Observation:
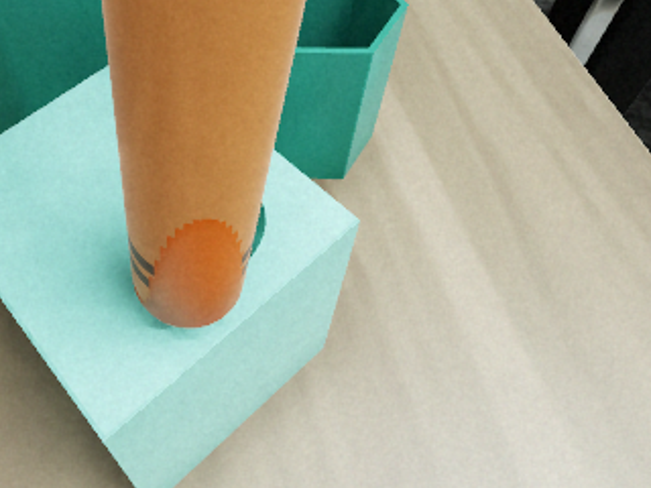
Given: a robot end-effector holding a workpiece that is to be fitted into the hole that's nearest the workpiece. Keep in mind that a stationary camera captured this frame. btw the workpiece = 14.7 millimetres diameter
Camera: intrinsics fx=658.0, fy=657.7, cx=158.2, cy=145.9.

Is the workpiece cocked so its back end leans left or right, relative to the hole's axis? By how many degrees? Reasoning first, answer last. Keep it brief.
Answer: Leading end at (188, 277)
30 mm back along its center line: (195, 142)
If it were straight, that would be at (167, 140)
The difference has a component of 26.8 px right
At about 10.56 px/mm, that's 26.8 / 10.56 = 2.5 mm
Its back end leans asin(2.5 / 30) = 5° that way, so its leading end points left
So: right, 5°

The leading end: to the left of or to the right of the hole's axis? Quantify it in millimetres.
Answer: left, 2.4 mm

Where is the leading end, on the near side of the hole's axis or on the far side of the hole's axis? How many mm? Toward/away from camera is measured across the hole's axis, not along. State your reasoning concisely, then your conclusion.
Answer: Leading end at (188, 277), hole at (198, 218)
Gap along the axis ≈ 2.5 mm
Pushed straight in, it lands at (189, 285)
Its miss has a component of 65.5 px to the near side
Scale that way ≈ 6.45 px/mm
Offset = 65.5 / 6.45 = 10.2 mm
So: near side, 10.2 mm

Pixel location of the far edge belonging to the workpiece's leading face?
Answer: (182, 228)

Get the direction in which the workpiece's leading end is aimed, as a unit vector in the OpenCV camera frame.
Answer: [0.01, 0.59, 0.81]

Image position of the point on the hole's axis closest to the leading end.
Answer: (197, 209)
